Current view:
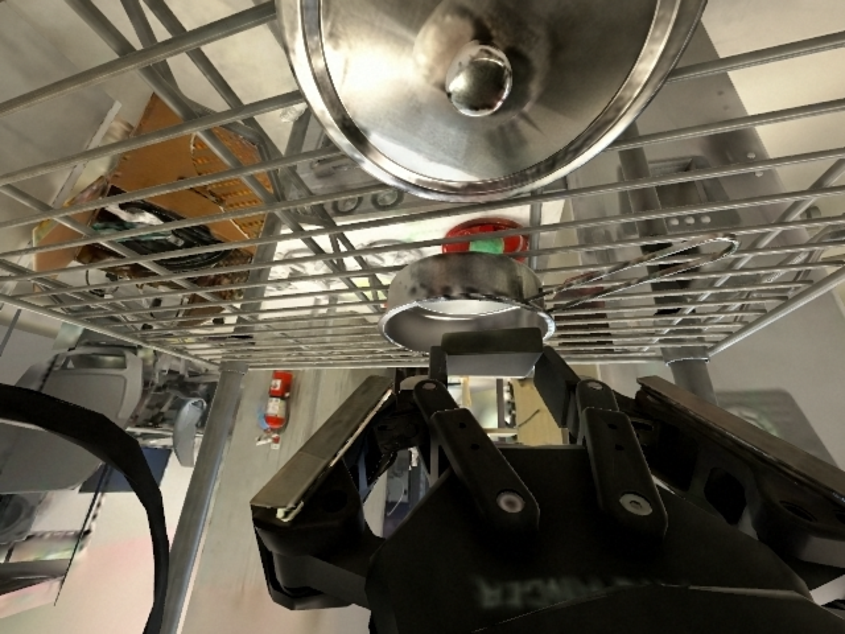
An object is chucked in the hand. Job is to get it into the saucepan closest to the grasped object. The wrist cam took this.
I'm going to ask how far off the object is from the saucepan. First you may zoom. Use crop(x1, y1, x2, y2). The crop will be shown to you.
crop(310, 140, 710, 540)
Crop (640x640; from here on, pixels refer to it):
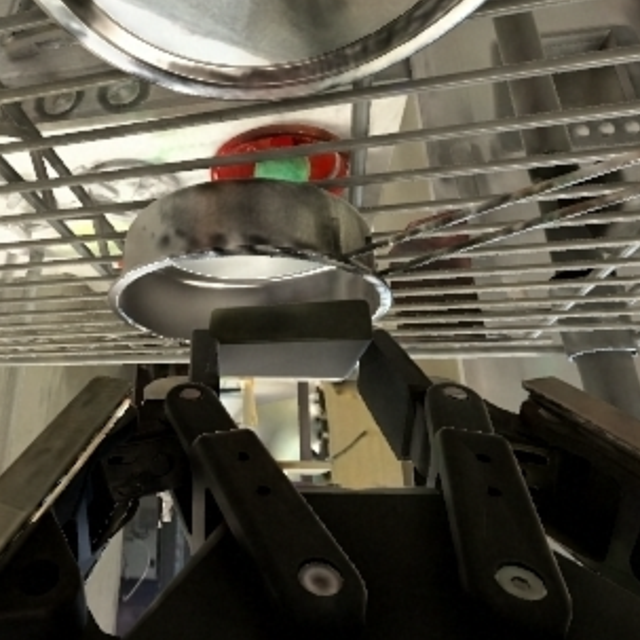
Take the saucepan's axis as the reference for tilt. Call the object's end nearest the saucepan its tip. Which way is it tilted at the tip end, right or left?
left
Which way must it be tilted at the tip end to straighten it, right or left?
right
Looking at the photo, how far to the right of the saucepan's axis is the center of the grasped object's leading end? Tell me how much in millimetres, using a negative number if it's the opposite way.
14
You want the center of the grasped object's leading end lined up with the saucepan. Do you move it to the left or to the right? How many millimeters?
left, 14 mm
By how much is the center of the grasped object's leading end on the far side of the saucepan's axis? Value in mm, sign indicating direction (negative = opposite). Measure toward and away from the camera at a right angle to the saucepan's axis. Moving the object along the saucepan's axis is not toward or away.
-12
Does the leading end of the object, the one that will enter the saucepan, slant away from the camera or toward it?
away
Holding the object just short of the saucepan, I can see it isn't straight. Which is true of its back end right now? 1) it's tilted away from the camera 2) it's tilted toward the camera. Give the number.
2
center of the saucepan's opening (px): (245, 311)
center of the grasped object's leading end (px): (287, 321)
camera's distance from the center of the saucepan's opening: 19.3 cm
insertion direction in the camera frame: [0.05, -0.92, 0.39]
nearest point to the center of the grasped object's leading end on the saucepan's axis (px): (245, 332)
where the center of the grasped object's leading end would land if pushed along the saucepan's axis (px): (286, 299)
